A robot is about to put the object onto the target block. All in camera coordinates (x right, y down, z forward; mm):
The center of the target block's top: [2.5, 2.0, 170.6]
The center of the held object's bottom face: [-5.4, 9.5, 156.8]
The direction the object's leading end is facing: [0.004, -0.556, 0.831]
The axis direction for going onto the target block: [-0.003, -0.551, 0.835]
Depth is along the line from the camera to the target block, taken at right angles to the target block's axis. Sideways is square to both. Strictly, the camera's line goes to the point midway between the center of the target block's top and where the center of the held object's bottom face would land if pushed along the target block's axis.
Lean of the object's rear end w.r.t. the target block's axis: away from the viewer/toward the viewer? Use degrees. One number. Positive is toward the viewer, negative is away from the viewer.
0
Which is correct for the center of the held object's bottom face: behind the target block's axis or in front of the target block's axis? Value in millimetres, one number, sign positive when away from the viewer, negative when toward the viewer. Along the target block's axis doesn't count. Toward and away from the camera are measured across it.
-1.2
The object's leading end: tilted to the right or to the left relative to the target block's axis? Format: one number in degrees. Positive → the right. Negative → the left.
0
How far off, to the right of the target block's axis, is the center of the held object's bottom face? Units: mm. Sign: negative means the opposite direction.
-8.0
